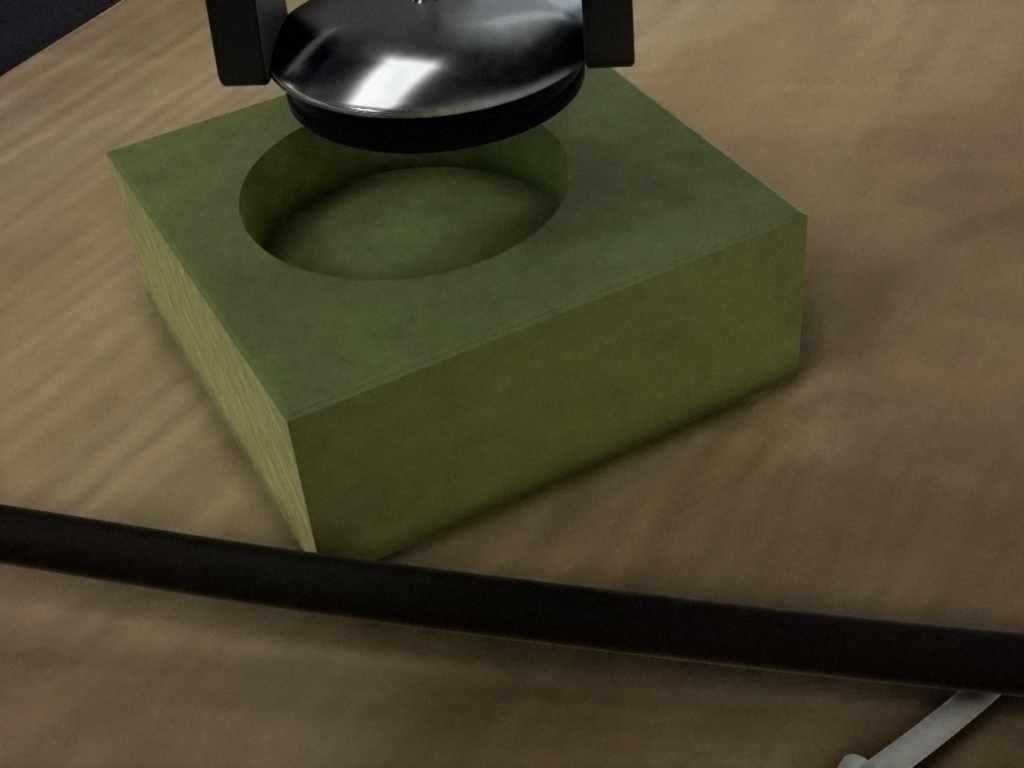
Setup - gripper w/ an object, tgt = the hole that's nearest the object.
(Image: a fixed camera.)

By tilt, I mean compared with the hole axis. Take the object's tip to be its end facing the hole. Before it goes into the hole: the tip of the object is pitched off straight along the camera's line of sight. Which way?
Toward the lens
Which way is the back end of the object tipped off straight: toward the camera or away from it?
The back end is tipped away from the camera.
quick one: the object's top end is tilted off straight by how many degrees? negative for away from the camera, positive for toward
-2°
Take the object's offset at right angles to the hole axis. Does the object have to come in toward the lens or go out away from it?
out
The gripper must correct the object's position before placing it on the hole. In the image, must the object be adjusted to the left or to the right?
To the left
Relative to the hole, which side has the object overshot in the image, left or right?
Right
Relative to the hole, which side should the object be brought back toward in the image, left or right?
Left
